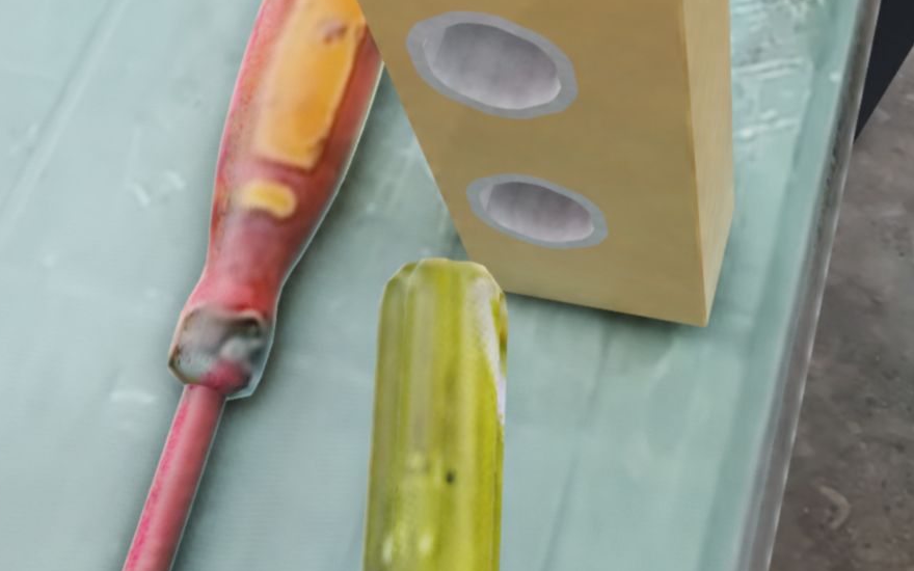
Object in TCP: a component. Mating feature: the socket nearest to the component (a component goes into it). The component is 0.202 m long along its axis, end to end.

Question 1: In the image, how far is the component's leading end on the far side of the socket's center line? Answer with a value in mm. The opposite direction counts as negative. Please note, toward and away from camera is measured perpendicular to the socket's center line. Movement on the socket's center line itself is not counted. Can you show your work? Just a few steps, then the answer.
Leading end at (444, 271), socket at (491, 68)
Gap along the axis ≈ 30.6 mm
Pushed straight in, it lands at (500, 102)
Its miss has a component of 29.6 px further from the camera
Scale that way ≈ 3.41 px/mm
Offset = 29.6 / 3.41 = 8.7 mm
Answer: +8.7
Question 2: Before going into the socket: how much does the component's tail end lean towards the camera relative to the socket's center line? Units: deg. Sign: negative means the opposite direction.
-5
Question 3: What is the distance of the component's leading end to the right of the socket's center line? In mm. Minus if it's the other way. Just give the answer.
+3.0
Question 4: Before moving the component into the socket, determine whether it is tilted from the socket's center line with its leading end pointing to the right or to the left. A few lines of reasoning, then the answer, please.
Leading end at (444, 271)
30 mm back along its center line: (436, 472)
If it were straight, that would be at (383, 458)
The difference has a component of 55.8 px to the right
At about 7.07 px/mm, that's 55.8 / 7.07 = 7.9 mm
Its tail end leans asin(7.9 / 30) = 15° that way, so its leading end points to the left
Answer: left
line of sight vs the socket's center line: 58 degrees
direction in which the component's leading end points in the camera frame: [0.04, -0.96, 0.28]
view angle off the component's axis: 73 degrees
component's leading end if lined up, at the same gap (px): (432, 242)
